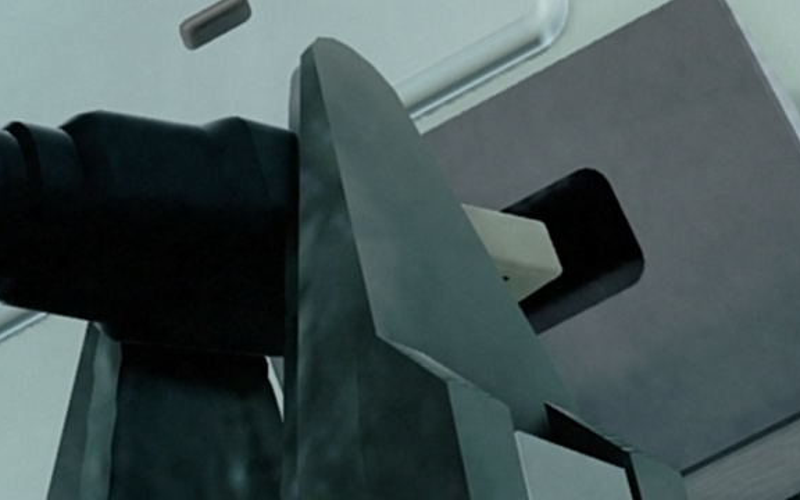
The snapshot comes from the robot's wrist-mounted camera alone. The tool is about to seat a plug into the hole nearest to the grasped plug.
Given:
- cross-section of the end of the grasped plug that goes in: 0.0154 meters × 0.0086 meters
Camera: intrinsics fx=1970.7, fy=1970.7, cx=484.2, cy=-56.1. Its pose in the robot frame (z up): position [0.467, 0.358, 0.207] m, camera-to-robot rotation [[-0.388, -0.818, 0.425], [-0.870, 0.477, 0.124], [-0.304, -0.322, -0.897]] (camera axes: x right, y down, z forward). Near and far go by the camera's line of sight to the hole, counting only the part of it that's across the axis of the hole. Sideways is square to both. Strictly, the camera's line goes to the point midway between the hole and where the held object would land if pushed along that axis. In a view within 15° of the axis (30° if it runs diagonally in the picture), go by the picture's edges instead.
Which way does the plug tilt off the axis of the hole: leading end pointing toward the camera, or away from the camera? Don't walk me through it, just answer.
Toward
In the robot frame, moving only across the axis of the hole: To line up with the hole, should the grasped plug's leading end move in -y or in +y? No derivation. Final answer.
+y
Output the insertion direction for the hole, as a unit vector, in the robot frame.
[0.00, 0.00, -1.00]
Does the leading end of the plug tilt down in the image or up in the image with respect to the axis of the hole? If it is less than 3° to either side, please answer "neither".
Up
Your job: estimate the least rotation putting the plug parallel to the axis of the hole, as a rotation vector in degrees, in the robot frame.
[19, -6, 0]
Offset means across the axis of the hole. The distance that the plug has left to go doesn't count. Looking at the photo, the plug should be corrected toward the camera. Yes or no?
No
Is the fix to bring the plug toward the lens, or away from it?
Away from the lens, 7.5 mm.
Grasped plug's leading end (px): [495, 285]
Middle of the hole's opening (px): [533, 264]
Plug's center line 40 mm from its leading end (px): [85, 213]
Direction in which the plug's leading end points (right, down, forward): [0.61, 0.24, 0.76]
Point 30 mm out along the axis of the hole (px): [420, 193]
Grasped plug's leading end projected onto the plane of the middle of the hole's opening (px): [586, 336]
